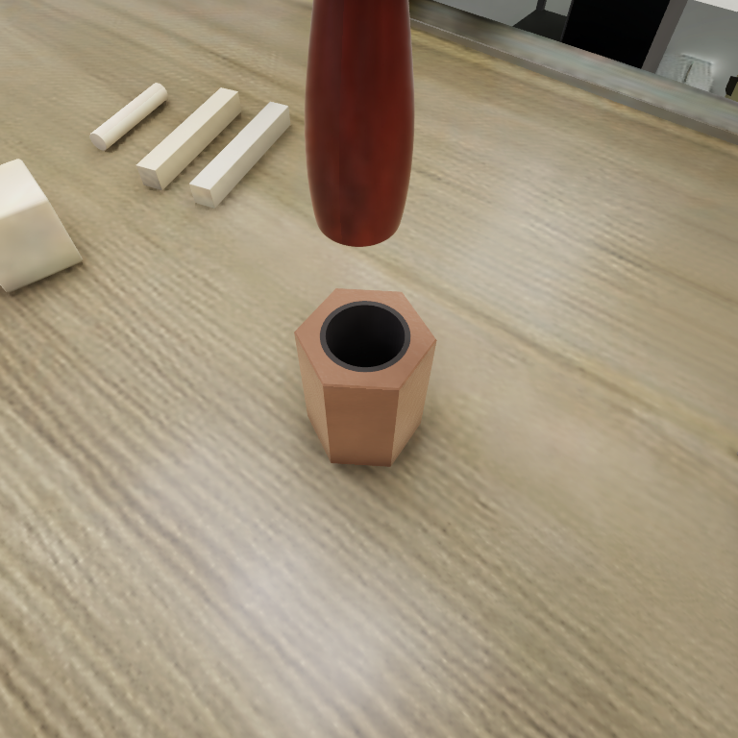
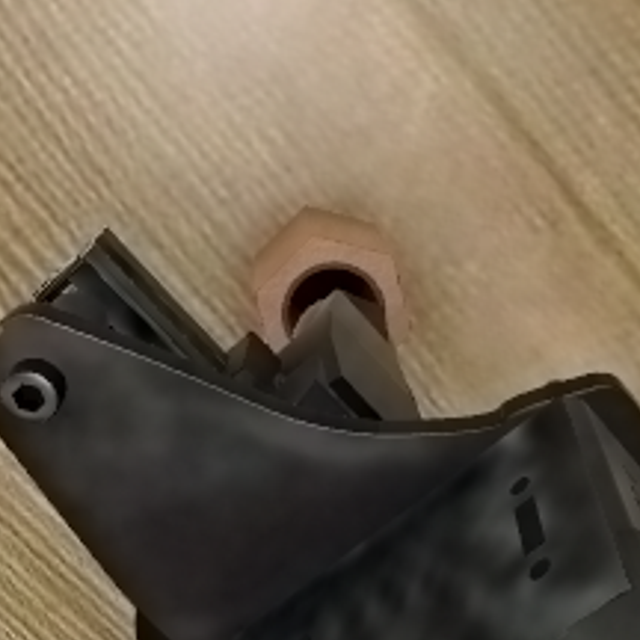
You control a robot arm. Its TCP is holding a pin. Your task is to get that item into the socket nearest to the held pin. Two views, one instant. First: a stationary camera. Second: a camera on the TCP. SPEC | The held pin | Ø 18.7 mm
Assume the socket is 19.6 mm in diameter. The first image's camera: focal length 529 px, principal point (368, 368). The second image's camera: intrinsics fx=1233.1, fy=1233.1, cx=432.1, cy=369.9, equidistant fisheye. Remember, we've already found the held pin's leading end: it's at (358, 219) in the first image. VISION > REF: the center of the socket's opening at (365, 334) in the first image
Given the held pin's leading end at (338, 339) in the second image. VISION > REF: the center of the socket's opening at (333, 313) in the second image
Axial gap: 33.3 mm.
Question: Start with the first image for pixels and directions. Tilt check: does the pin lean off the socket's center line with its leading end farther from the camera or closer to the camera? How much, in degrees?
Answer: 1 degree farther
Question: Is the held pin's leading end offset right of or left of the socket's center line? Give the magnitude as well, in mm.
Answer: 1.7 mm left
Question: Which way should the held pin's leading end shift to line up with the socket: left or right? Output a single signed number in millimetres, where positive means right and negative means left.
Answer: 1.7
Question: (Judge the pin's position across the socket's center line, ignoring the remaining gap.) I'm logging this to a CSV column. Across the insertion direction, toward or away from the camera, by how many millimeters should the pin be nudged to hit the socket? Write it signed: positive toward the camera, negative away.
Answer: 2.7
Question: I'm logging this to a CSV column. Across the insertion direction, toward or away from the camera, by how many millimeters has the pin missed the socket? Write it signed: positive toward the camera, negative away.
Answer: -2.7
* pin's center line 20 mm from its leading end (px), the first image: (359, 124)
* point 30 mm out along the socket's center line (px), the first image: (366, 241)
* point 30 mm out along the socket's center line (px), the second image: (343, 349)
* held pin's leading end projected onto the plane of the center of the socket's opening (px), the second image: (328, 299)
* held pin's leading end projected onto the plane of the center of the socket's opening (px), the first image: (358, 326)
